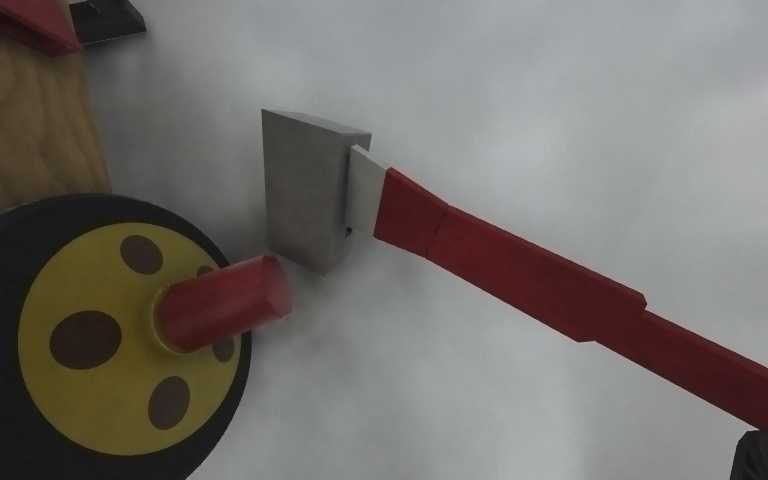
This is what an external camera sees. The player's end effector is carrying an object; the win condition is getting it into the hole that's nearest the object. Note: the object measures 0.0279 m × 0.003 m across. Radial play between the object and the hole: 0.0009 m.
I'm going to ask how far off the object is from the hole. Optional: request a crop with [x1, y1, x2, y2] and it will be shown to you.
[280, 40, 720, 480]
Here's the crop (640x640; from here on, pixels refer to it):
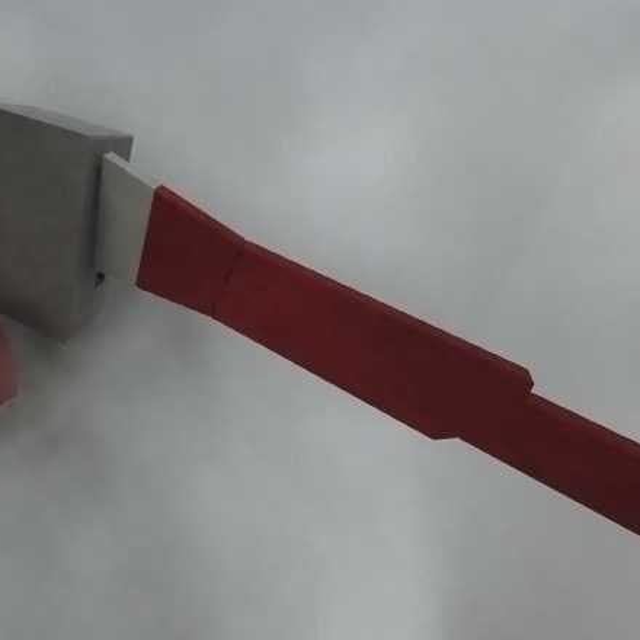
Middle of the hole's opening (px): (107, 233)
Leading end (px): (100, 217)
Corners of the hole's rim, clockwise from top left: (113, 172), (122, 170), (103, 281), (94, 288)
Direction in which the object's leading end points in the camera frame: [-0.84, -0.47, 0.28]
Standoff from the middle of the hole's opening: 1.0 mm
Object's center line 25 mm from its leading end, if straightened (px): (210, 257)
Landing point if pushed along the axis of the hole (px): (96, 216)
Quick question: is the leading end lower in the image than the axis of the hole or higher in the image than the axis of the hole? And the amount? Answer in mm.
2.9 mm higher
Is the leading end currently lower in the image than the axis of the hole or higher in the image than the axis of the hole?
Higher
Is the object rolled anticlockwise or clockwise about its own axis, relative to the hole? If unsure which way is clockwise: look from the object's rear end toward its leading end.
Anticlockwise
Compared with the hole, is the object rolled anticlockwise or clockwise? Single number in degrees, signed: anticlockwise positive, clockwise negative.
11
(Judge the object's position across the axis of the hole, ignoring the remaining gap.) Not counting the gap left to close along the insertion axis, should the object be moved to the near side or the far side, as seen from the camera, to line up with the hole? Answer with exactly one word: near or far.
far
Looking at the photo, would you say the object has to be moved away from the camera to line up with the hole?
Yes
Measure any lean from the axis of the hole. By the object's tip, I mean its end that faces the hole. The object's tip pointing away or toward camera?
away
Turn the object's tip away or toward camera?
toward
